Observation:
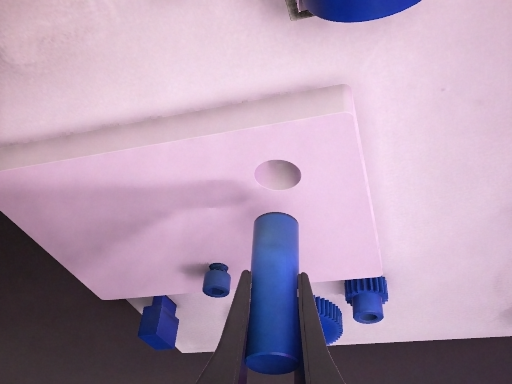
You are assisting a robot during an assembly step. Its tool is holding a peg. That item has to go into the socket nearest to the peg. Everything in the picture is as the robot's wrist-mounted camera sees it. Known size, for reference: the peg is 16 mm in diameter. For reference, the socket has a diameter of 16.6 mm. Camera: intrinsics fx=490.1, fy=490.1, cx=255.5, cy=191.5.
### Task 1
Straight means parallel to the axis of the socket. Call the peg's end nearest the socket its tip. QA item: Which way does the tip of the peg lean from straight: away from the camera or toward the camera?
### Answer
The tip leans 2° away from the camera.
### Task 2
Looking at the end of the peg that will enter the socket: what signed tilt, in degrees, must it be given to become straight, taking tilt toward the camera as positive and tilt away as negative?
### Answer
2°
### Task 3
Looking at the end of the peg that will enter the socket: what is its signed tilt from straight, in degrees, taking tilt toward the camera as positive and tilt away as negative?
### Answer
-2°
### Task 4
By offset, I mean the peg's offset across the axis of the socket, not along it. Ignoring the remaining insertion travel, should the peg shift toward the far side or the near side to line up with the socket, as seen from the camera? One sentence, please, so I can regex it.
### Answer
It should shift toward the near side.
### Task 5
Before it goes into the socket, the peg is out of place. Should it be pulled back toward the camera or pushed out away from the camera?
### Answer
Pulled back
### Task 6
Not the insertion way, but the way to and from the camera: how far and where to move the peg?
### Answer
7.1 mm closer to the camera
